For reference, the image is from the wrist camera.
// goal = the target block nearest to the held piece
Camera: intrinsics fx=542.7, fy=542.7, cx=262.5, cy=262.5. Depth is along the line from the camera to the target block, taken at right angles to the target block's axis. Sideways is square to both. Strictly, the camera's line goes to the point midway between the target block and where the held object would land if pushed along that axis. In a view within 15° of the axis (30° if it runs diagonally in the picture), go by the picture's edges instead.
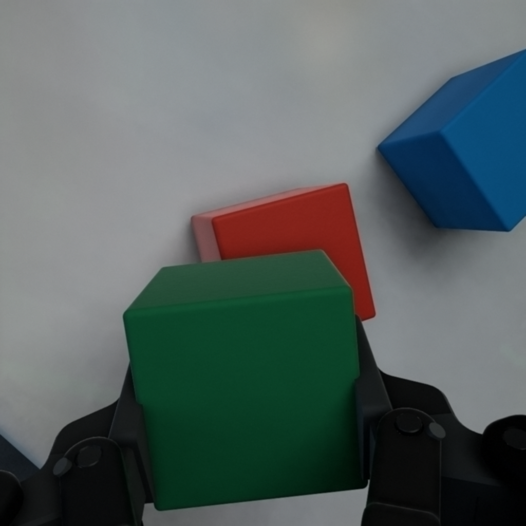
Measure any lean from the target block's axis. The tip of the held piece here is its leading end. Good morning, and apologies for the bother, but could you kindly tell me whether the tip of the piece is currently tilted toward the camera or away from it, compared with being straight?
Away

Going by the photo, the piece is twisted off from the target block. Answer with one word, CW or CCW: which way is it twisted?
CW

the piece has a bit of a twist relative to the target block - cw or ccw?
cw

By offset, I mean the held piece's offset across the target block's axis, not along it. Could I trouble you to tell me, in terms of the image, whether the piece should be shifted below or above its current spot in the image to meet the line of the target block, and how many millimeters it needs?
Above, 26 mm

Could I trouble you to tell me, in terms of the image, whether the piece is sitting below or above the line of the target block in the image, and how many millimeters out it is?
Below, 26 mm

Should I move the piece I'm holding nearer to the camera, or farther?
I should move it farther.

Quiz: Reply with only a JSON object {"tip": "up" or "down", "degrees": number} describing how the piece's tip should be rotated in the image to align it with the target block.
{"tip": "down", "degrees": 12.0}

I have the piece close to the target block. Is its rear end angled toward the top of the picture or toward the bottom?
Bottom
